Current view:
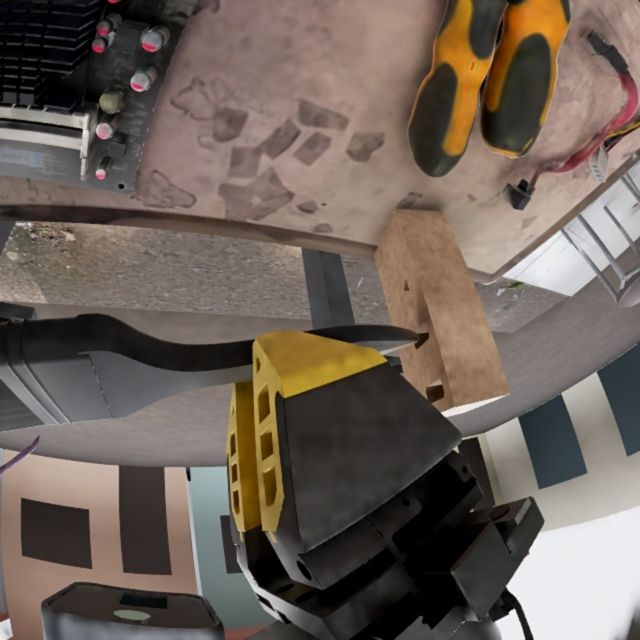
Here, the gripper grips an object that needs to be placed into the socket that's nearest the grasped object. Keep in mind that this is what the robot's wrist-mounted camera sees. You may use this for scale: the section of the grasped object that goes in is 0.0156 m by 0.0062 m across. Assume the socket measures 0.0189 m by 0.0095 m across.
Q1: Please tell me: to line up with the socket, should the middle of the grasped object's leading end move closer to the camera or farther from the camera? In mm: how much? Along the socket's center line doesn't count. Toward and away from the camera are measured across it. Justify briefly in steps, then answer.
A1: Leading end at (416, 336), socket at (420, 336)
Gap along the axis ≈ 2.3 mm
Pushed straight in, it lands at (420, 336)
Its miss has a component of 0.0 px closer to the camera
Scale that way ≈ 0.84 px/mm
Offset = 0.0 / 0.84 = 0.0 mm
=> 0.0 mm
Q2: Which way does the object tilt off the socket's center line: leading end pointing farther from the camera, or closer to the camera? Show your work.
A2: If it were straight, the object would be seen about 63° from end-on
It's seen about 40° from end-on
Its tail end leans 63 - 40 = 23° closer to the camera, so its leading end points farther from the camera
=> farther
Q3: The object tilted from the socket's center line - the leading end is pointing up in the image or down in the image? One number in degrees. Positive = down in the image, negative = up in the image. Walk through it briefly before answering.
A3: Leading end at (416, 336)
50 mm back along its center line: (343, 348)
If it were straight, that would be at (325, 345)
The difference has a component of 3.9 px down in the image
At about 2.14 px/mm, that's 3.9 / 2.14 = 1.8 mm
Its tail end leans asin(1.8 / 50) = 2° that way, so its leading end points up in the image
=> -2
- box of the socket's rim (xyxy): [411, 320, 430, 350]
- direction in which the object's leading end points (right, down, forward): [0.83, -0.07, 0.55]
